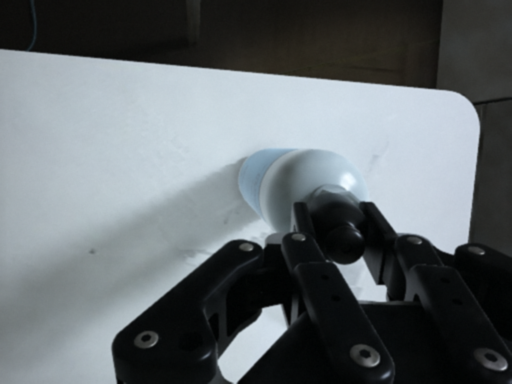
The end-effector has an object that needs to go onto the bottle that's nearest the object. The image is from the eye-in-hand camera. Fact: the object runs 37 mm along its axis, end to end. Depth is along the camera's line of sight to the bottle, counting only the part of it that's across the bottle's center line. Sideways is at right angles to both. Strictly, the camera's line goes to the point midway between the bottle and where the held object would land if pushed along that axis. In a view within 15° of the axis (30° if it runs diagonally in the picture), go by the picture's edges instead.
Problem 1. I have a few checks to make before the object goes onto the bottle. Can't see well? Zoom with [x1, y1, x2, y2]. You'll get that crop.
[250, 120, 420, 290]
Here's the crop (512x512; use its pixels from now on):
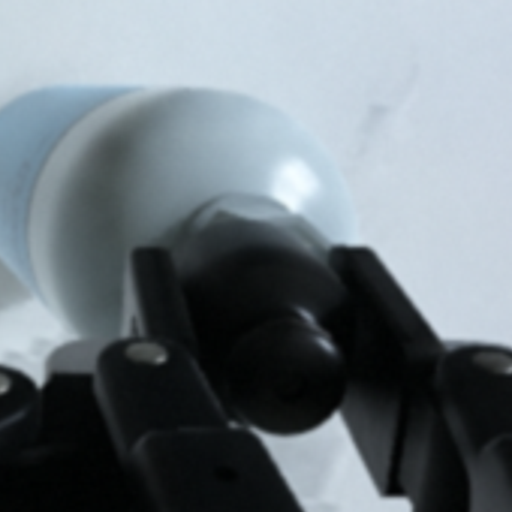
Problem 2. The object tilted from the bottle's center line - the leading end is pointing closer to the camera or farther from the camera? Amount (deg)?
Farther, 6.5 degrees
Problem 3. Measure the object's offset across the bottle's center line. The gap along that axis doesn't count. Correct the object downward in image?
No
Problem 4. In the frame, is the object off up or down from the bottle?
down
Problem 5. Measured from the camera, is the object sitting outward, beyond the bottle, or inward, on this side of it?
Inward
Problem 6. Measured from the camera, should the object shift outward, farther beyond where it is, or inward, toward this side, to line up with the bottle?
Outward
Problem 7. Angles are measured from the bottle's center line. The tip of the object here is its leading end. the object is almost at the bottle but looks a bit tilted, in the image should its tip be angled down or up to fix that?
its tip should be angled down.
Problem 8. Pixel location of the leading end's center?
(239, 300)
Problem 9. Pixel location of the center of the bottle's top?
(279, 278)
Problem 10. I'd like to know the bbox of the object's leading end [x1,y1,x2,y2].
[154, 217, 325, 379]
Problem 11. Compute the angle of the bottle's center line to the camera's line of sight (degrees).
25.1 degrees
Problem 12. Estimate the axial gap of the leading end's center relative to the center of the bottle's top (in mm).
7.0 mm
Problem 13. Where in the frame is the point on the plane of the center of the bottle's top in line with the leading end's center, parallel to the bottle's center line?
(224, 291)
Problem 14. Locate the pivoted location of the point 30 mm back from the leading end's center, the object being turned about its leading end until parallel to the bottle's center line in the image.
(320, 344)
